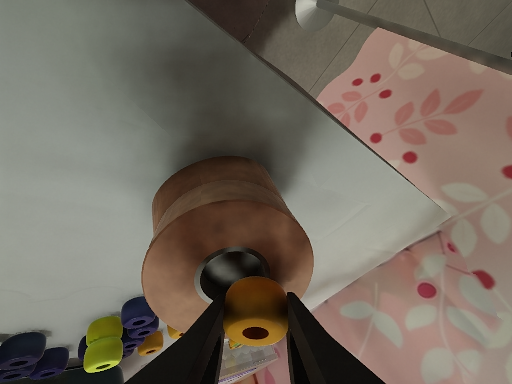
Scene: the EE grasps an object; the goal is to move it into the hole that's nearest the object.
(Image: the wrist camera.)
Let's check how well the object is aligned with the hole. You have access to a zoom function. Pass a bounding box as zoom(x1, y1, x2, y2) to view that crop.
zoom(160, 184, 360, 384)
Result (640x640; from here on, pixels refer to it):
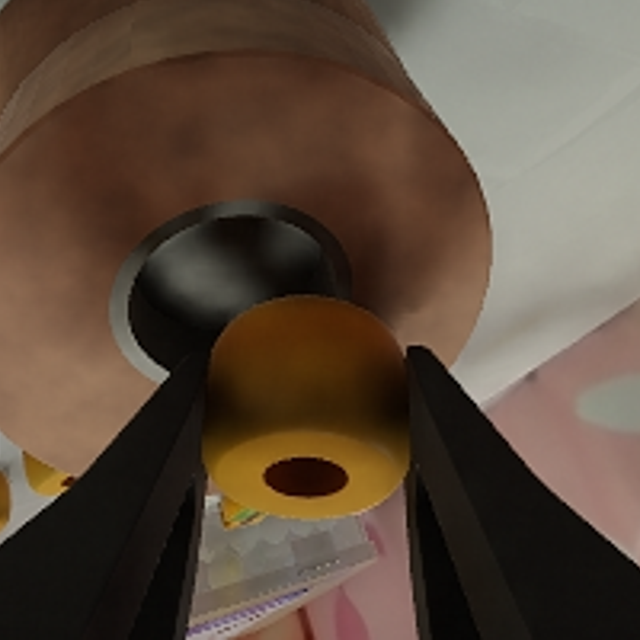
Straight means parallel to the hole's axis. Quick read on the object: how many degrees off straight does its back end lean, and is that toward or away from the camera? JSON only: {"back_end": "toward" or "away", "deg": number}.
{"back_end": "away", "deg": 12}
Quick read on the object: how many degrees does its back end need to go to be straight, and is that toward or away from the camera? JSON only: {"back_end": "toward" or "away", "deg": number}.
{"back_end": "toward", "deg": 12}
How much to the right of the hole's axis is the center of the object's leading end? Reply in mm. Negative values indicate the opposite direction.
9.4
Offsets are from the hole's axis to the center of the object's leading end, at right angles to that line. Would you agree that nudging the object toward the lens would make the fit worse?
No
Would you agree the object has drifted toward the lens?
No
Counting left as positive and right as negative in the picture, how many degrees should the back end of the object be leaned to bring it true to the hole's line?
-13°
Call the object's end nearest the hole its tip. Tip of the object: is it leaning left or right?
Right.
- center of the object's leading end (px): (308, 343)
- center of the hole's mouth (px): (234, 303)
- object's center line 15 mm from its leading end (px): (306, 450)
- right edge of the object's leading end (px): (397, 340)
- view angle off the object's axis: 58 degrees
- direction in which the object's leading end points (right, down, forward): [0.02, -0.57, 0.82]
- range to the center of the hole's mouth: 11.5 cm
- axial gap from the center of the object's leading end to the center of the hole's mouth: 3.4 mm
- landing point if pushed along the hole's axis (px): (304, 326)
